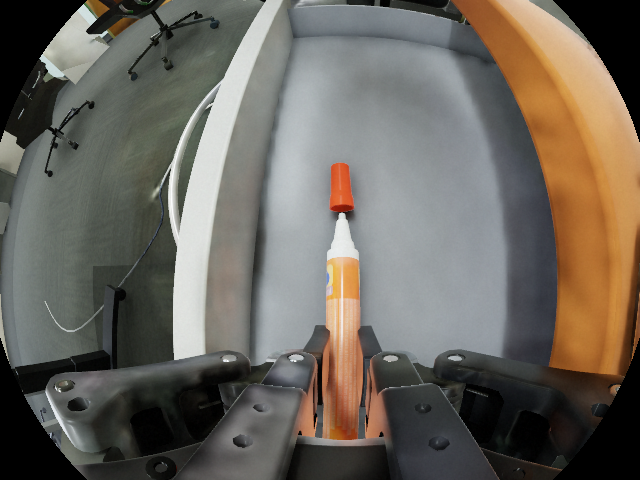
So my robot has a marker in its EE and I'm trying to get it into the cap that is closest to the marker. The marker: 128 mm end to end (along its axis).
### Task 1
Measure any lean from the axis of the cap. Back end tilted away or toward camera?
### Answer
toward

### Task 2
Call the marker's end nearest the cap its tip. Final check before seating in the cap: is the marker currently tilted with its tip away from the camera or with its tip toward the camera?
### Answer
It is tilted with its tip 16° away from the camera.

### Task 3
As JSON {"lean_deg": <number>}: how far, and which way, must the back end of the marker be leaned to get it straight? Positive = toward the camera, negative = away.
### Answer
{"lean_deg": -16}

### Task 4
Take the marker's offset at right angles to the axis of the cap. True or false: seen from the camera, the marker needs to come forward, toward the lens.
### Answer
False

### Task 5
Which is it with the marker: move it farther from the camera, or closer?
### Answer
Move it farther from the camera, 4.4 mm.

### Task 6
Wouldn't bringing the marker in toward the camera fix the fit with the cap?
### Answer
No
